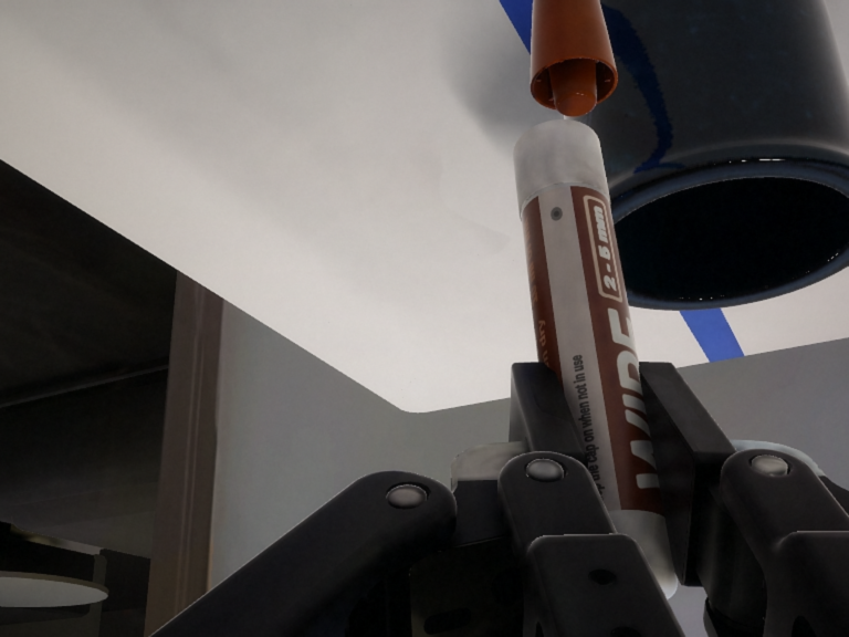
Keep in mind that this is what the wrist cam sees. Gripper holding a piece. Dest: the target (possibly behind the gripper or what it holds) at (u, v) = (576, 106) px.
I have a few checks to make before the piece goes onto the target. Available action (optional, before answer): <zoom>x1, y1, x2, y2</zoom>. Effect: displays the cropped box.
<zoom>380, 70, 650, 340</zoom>
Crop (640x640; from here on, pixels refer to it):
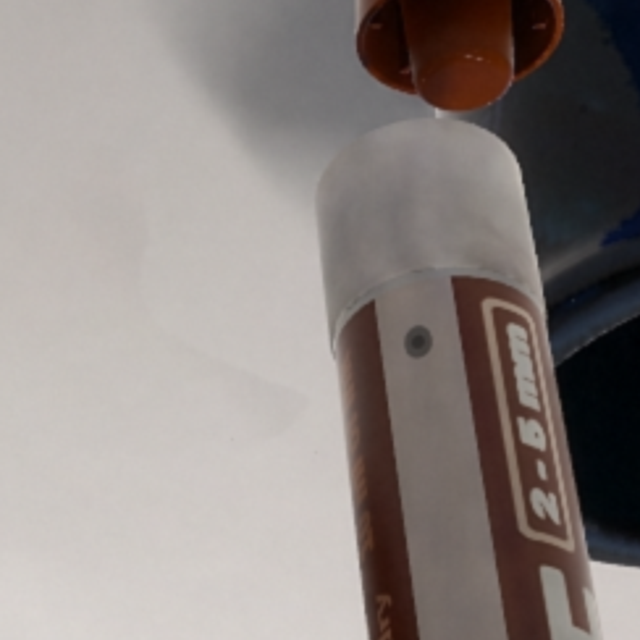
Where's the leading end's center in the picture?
(416, 189)
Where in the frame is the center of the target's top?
(464, 86)
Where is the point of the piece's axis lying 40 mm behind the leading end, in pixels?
(475, 577)
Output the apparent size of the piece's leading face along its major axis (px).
209 px
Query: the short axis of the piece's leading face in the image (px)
138 px
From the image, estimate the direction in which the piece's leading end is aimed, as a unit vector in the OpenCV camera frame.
[-0.04, -0.84, 0.54]
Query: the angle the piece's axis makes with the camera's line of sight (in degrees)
48°
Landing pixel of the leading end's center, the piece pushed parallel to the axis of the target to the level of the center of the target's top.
(406, 76)
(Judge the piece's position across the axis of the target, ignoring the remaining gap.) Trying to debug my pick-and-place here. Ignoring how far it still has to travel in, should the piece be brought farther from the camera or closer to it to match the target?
Farther
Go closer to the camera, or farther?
Farther.
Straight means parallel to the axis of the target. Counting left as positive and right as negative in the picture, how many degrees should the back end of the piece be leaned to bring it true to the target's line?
3°
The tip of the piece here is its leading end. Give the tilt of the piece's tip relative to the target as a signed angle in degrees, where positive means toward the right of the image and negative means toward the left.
-3°
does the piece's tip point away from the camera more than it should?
yes
